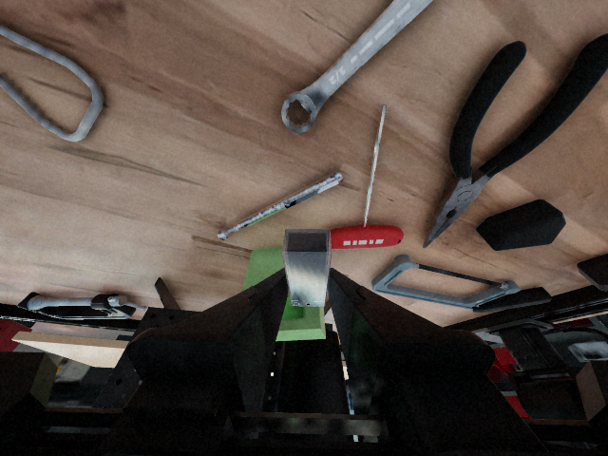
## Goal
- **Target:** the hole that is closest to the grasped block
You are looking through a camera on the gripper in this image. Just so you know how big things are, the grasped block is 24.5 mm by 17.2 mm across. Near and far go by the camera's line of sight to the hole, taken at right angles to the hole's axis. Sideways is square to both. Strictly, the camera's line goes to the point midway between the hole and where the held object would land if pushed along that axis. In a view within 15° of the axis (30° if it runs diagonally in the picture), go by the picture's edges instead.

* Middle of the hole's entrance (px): [289, 307]
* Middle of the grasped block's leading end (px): [308, 295]
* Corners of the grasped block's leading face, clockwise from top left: [293, 284], [324, 285], [325, 307], [291, 306]
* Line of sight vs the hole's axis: 26°
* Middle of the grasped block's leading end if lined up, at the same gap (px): [282, 297]
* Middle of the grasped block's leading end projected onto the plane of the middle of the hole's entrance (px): [313, 305]
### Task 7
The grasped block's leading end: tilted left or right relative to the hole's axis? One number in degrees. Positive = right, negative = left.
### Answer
-10
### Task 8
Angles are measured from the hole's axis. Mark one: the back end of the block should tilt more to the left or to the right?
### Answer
left
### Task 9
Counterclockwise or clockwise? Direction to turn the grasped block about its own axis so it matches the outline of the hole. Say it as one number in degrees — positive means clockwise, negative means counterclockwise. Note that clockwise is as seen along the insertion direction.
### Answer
-2
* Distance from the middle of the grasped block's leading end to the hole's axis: 2.06 cm
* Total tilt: 10°
